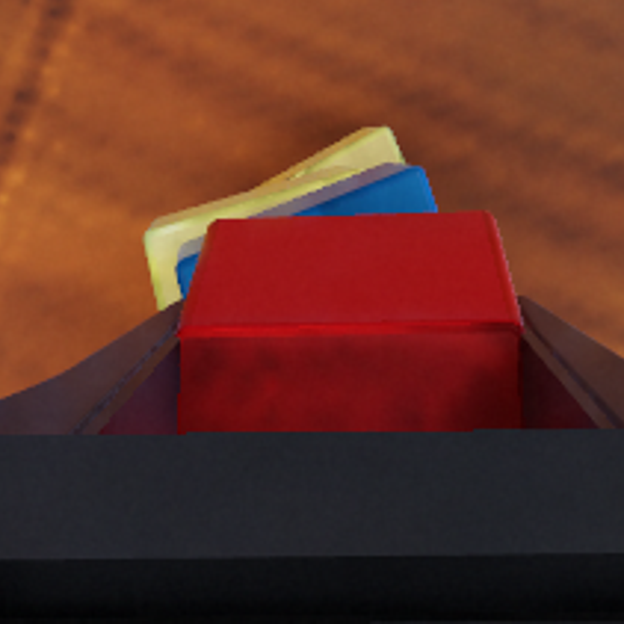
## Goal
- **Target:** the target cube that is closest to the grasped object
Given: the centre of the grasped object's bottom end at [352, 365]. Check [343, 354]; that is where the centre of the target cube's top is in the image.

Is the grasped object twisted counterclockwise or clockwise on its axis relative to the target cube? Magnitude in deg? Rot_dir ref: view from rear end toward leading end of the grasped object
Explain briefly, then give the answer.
Across its leading end, its midline runs from [205, 367] to [500, 362]
Matched to the target cube, that would run from [212, 417] to [491, 312]
So it's rolled about 18° clockwise
Answer: 18° clockwise

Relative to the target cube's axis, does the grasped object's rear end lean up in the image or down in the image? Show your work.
Leading end at [352, 365]
10 mm back along its center line: [352, 410]
If it were straight, that would be at [362, 379]
The difference has a component of 31.9 px down in the image
At about 12.16 px/mm, that's 31.9 / 12.16 = 2.6 mm
Its rear end leans asin(2.6 / 10) = 15° that way, so its leading end points up in the image
Answer: down

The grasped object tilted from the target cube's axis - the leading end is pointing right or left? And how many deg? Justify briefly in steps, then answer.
Leading end at [352, 365]
10 mm back along its center line: [352, 410]
If it were straight, that would be at [362, 379]
The difference has a component of 9.5 px left
At about 10.49 px/mm, that's 9.5 / 10.49 = 0.9 mm
Its rear end leans asin(0.9 / 10) = 5° that way, so its leading end points right
Answer: 5° right
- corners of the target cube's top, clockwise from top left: [170, 262], [421, 160], [520, 448], [257, 569]
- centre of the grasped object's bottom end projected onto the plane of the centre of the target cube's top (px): [346, 356]
